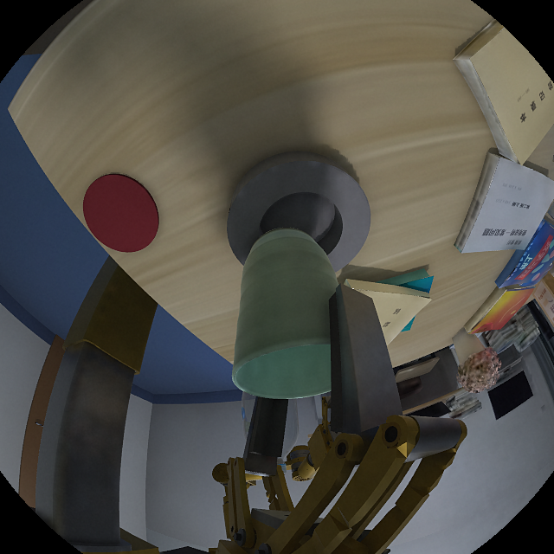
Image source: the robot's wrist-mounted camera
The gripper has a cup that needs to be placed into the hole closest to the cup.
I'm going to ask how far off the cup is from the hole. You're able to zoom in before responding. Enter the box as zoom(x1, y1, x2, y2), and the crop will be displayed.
zoom(130, 70, 420, 360)
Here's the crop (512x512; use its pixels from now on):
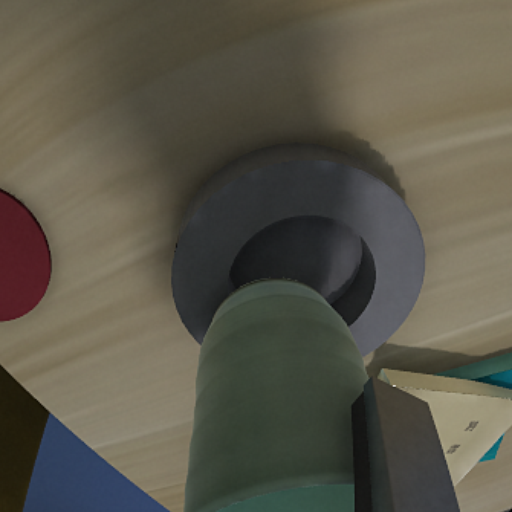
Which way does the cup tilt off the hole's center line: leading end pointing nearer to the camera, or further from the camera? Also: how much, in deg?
1.1° further
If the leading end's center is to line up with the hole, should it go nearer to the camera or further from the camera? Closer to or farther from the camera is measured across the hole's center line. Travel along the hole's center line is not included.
nearer
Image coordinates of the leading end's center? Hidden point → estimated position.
(272, 329)
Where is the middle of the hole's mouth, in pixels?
(303, 287)
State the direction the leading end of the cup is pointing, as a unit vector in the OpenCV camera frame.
[-0.06, -0.69, 0.72]
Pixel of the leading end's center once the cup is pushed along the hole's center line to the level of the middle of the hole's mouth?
(271, 323)
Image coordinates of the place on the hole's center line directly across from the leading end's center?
(305, 293)
